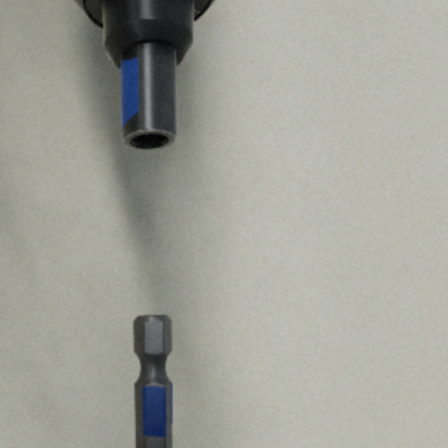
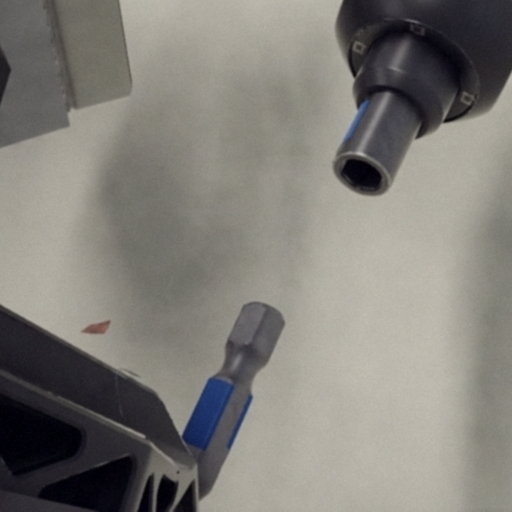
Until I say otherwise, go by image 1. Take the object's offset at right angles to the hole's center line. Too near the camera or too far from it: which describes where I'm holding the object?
Too near the camera.

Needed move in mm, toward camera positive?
-6.1 mm

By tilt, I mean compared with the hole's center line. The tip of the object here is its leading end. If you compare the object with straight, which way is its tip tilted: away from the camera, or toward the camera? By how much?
Toward the camera, 4 degrees
